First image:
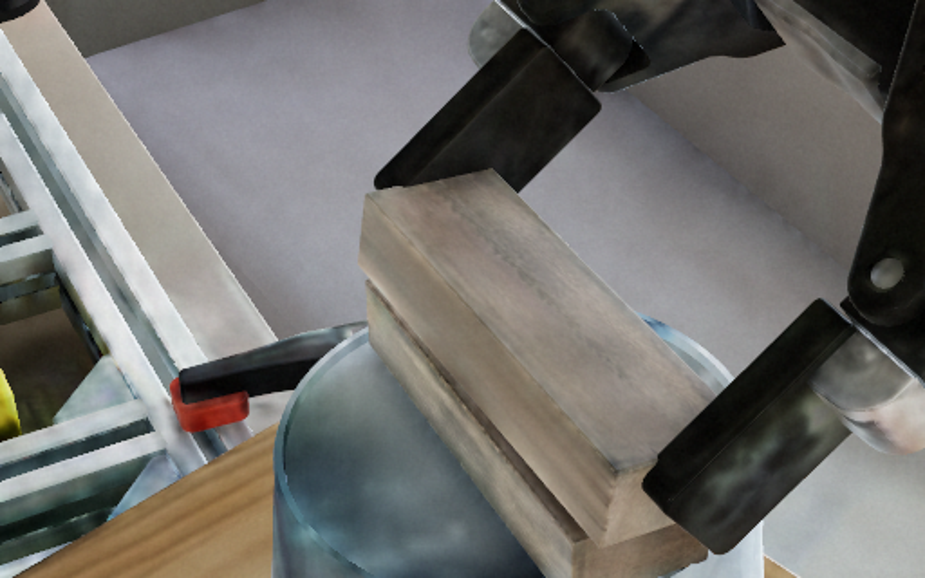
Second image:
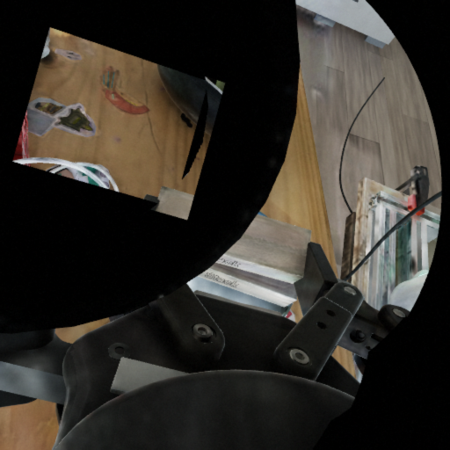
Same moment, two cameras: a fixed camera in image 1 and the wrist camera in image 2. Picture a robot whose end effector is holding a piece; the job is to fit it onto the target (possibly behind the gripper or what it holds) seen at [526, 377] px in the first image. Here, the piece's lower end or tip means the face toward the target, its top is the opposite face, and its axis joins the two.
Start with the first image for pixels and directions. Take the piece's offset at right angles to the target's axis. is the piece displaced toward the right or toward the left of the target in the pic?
toward the right
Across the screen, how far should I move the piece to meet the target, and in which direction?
1.2 mm to the left
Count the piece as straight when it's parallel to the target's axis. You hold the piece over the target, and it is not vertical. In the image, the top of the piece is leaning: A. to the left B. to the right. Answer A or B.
B
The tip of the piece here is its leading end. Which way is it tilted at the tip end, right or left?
left
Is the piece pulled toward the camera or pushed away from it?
pulled
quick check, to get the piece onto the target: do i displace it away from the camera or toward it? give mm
away from the camera, 7.1 mm
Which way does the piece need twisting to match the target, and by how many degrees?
Clockwise, 4°
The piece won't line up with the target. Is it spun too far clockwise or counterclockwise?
It's spun 4° too far counterclockwise.
